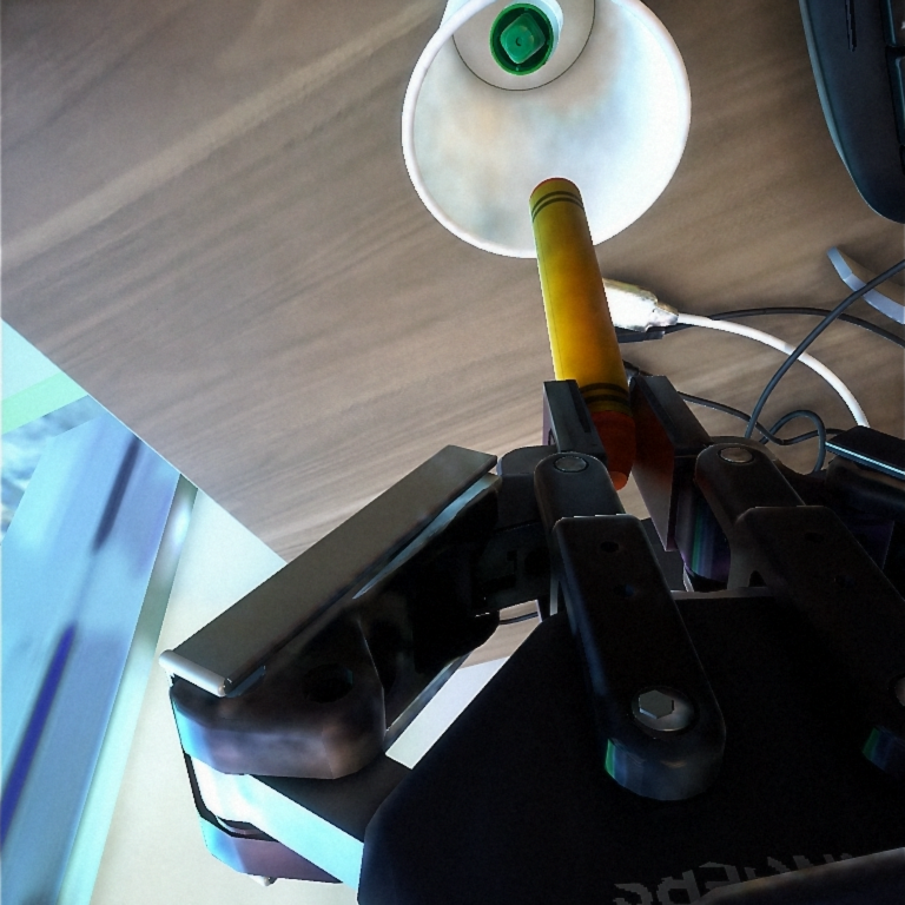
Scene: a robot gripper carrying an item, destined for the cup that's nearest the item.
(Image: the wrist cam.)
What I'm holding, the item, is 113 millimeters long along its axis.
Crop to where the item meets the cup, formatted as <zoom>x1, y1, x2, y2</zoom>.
<zoom>270, 0, 790, 520</zoom>
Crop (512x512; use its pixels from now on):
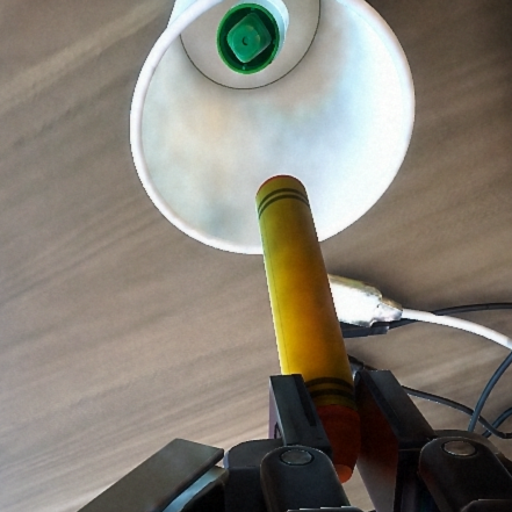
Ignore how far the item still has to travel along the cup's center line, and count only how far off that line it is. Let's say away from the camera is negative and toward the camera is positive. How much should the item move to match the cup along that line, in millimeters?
+11.7 mm
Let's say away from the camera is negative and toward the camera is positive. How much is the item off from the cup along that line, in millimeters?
-11.7 mm
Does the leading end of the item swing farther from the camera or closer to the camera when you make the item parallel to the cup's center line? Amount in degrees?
Closer, 0.9 deg
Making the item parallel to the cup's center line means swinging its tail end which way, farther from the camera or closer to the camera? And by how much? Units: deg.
Farther, 0.9 deg
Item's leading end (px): (280, 197)
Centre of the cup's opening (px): (270, 134)
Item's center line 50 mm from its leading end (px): (300, 294)
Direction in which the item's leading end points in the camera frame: [-0.01, -0.73, 0.68]
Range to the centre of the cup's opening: 26.3 cm
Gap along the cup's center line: 18.0 mm
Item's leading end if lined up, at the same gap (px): (275, 162)
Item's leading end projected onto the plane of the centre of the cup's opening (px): (275, 168)
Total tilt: 0.9 deg
